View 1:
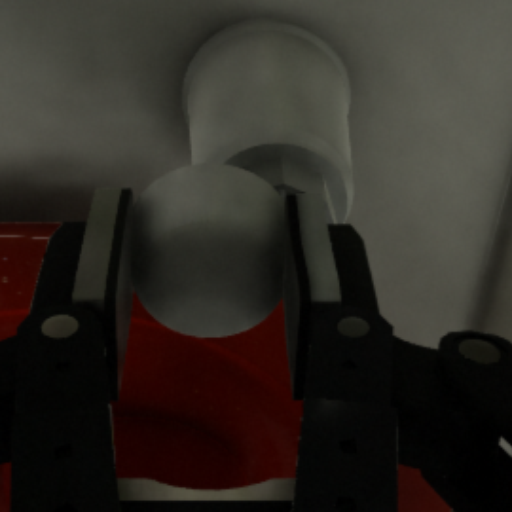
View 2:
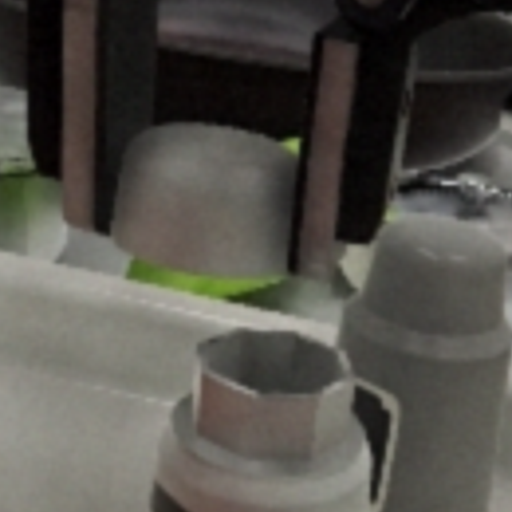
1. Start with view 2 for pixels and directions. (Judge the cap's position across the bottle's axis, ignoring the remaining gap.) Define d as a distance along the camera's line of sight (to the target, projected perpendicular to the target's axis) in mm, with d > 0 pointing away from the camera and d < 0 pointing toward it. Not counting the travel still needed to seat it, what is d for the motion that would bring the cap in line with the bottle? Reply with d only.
-12.6

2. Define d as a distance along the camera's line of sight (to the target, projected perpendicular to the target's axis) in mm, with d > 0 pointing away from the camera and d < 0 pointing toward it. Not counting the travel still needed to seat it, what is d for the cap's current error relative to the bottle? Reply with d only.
12.6

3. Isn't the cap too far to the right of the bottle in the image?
No
